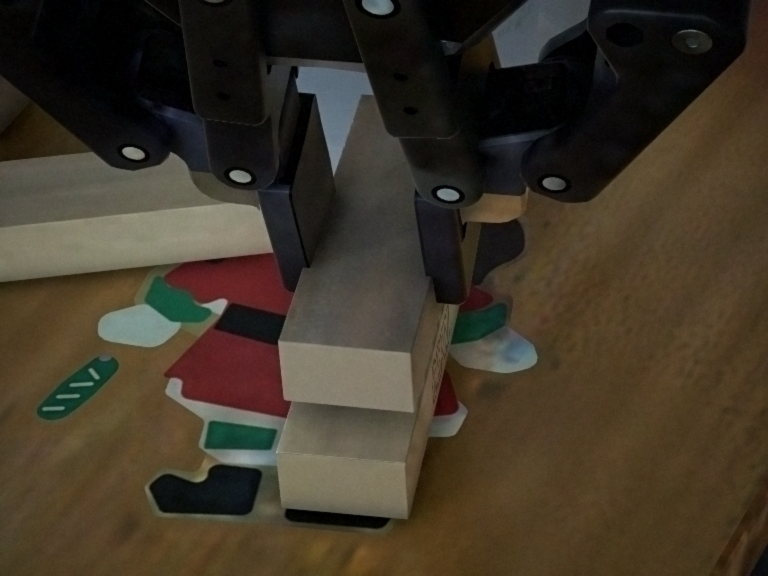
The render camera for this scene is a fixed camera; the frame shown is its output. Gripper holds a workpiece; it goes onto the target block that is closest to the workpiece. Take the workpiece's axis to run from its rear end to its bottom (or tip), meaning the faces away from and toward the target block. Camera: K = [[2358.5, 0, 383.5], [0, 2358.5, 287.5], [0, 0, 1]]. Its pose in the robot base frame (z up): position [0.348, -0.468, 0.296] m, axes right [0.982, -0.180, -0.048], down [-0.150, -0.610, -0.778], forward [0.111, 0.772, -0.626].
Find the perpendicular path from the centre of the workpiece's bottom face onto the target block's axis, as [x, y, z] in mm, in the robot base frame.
[-3.0, -2.3, 0.0]
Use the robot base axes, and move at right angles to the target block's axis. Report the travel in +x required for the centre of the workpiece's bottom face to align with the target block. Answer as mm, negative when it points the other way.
-3
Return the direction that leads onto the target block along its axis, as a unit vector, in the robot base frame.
[0.00, 0.00, -1.00]
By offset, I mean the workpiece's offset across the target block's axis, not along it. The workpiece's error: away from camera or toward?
Away from the camera.
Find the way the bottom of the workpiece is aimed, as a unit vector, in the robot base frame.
[0.00, 0.02, -1.00]
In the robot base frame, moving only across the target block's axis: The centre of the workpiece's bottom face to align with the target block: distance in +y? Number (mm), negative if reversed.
-2
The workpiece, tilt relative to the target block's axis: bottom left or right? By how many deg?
0°
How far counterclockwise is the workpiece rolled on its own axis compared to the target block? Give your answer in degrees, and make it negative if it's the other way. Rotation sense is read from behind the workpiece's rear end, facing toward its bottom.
-1
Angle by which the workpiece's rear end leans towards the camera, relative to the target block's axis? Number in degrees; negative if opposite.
+1
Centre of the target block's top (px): (377, 325)
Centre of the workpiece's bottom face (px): (387, 273)
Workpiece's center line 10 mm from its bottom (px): (385, 232)
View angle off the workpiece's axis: 51°
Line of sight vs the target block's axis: 50°
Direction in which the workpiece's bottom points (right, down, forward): [0.05, 0.77, 0.64]
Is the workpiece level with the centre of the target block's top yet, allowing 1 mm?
No
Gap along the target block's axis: 11 mm
